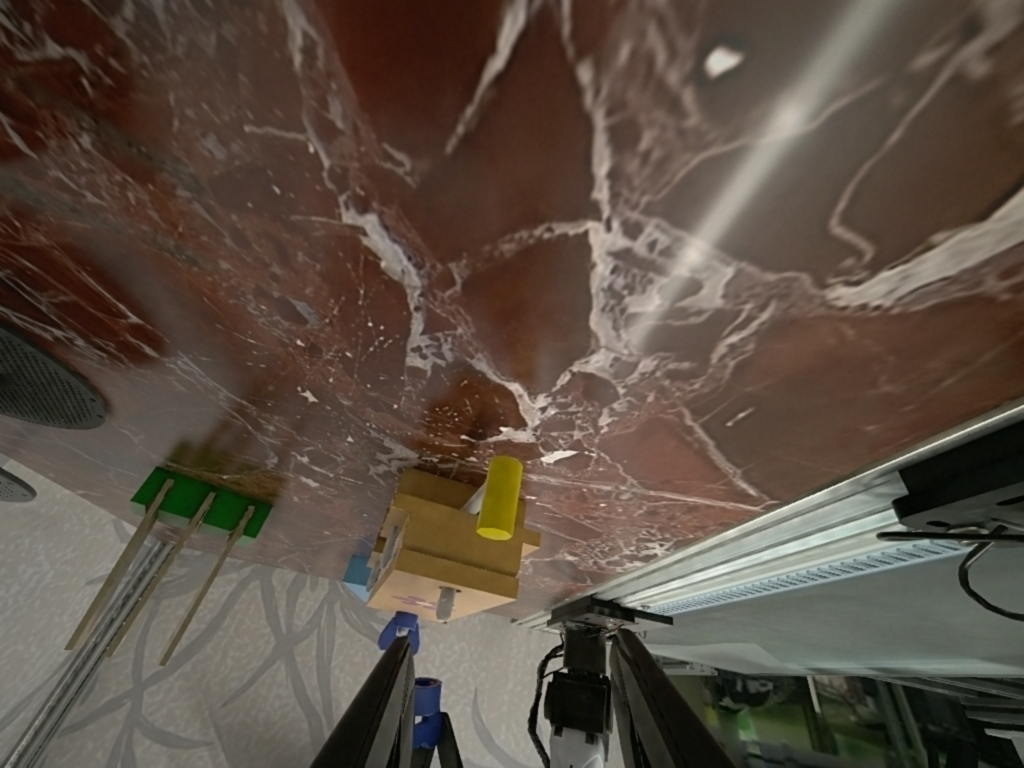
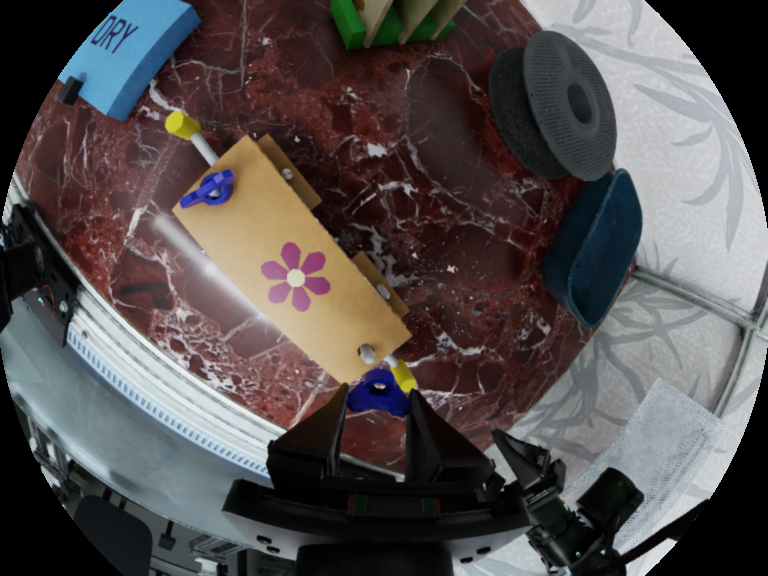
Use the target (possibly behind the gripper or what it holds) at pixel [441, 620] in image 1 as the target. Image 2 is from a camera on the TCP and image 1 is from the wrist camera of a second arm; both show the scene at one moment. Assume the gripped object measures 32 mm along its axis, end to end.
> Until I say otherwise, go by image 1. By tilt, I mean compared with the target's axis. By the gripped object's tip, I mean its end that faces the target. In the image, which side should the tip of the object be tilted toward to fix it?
Right
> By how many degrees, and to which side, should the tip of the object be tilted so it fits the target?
9° to the right
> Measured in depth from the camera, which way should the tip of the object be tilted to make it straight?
Away from the camera
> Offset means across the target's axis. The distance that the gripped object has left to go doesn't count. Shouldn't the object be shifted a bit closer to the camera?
Yes
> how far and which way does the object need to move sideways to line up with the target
2.9 mm right
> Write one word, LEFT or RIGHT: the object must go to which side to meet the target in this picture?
RIGHT
